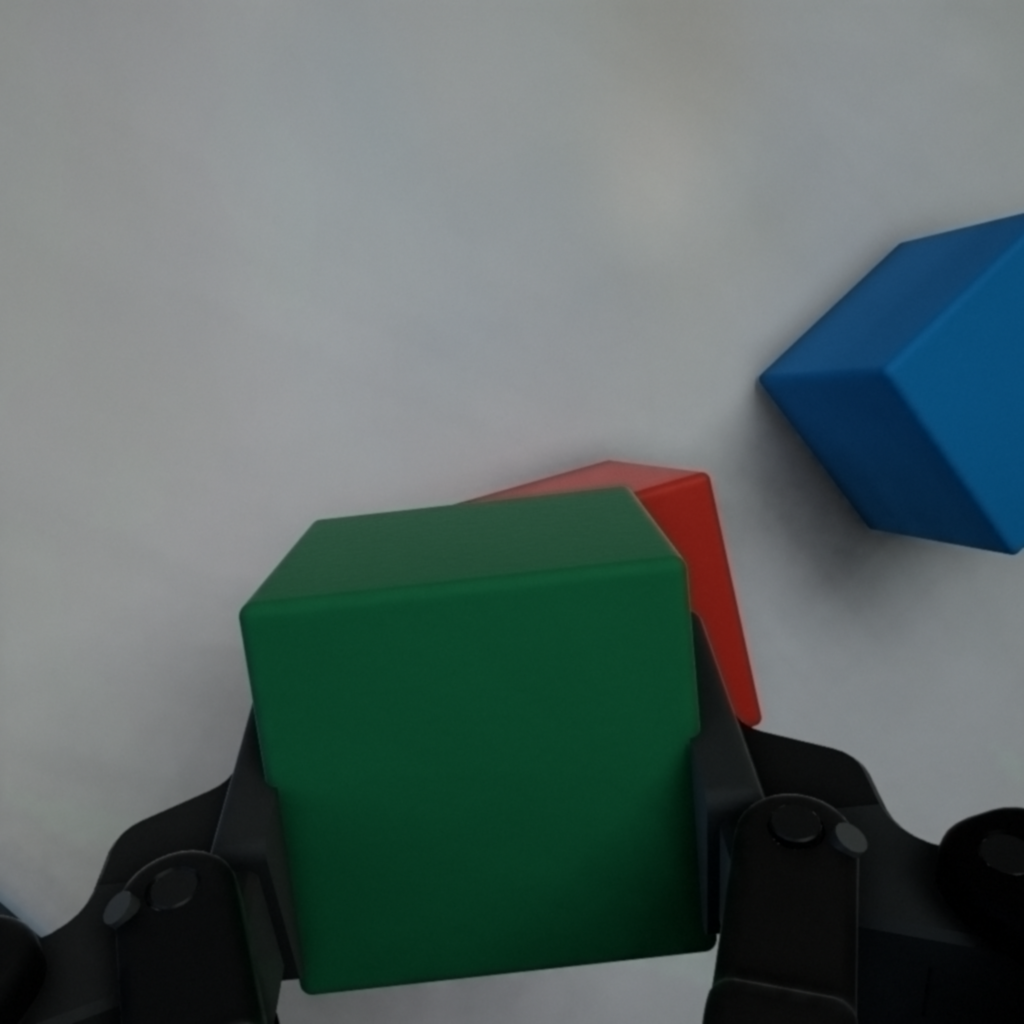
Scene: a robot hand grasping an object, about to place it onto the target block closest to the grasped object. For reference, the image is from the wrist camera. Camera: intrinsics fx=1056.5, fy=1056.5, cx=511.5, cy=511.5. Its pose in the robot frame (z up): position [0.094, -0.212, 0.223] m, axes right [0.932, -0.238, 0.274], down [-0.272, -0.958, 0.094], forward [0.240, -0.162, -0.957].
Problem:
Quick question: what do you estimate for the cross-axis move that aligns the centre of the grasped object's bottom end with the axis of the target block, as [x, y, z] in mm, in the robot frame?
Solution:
[25.3, -9.3, 0.0]
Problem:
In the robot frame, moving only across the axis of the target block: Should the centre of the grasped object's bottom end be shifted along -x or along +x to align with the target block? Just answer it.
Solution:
+x
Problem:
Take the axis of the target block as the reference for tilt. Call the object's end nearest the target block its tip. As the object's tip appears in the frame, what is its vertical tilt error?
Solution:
Tip tilted up
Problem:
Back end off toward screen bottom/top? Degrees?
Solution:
Toward screen bottom, 5°
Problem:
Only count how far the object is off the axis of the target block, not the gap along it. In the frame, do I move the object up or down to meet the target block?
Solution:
down
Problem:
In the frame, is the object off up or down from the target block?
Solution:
up
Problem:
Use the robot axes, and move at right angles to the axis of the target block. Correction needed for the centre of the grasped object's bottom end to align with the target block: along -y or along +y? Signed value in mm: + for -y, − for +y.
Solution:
9
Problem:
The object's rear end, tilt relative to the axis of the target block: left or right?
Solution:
Left
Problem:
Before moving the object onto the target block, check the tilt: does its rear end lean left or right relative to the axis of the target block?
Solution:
Left
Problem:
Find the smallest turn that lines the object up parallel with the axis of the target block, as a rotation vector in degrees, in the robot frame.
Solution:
[-2, 16, 0]
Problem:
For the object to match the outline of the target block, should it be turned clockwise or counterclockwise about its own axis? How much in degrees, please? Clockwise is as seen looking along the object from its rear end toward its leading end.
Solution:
Counterclockwise, 7°
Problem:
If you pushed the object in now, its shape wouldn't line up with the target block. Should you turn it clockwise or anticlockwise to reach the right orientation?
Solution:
Turn it anticlockwise.
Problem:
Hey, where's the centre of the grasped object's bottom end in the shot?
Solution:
(488, 649)
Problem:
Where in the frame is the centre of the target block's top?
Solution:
(617, 640)
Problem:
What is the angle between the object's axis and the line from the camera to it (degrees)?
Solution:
18°
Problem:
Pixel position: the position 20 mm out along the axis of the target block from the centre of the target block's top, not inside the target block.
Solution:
(663, 667)
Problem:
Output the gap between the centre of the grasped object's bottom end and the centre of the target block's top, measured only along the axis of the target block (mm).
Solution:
12 mm
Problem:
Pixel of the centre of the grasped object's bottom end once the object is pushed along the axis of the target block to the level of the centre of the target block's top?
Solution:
(470, 634)
